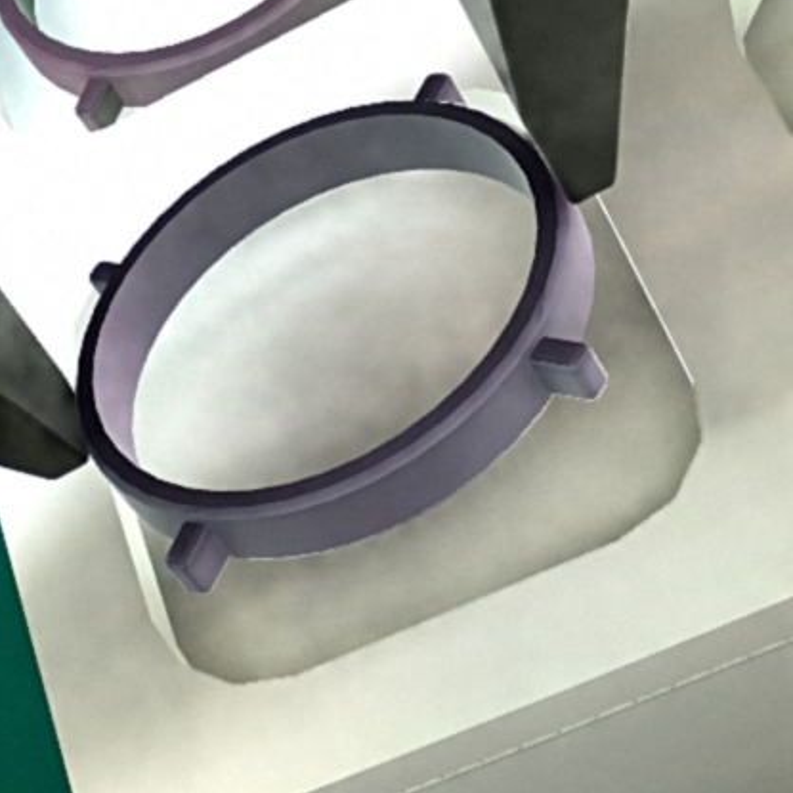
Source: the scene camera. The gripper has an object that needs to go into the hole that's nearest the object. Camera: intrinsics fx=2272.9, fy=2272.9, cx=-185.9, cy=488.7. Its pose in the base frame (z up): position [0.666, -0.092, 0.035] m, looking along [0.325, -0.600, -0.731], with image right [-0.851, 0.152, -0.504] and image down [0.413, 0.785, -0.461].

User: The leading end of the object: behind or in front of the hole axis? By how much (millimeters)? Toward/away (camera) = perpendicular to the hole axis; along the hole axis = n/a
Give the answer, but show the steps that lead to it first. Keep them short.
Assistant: Lower end at x=339, y=348, hole at x=359, y=373
Gap along the axis ≈ 6.0 mm
Pushed straight in, it lands at x=361, y=381
Its miss has a component of 8.3 px toward the viewer
Scale that way ≈ 8.89 px/mm
Offset = 8.3 / 8.89 = 0.9 mm
So: 0.9 mm in front
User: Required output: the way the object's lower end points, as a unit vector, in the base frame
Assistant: [-0.05, 0.18, -0.98]
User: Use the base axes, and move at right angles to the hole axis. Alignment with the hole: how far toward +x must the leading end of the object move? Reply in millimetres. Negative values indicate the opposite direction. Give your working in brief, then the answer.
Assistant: Move to the right ≈ 0.2 mm, along [-0.99, -0.16, 0.00]
Move away from the viewer ≈ 0.9 mm, along [0.16, -0.99, 0.00]
x: 0.2 × -0.99 + 0.9 × 0.16 = -0.1 mm
So: -0.1
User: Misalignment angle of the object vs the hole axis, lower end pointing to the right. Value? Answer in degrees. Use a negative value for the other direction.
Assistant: 1
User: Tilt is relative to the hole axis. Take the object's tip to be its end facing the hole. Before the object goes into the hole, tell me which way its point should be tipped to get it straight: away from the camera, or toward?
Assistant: Away
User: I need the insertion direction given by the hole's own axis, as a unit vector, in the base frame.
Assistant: [0.00, 0.00, -1.00]
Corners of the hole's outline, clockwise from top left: x=49, y=288, x=527, y=49, x=750, y=487, x=178, y=727
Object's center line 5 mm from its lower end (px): x=315, y=313
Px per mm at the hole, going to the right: 11.3
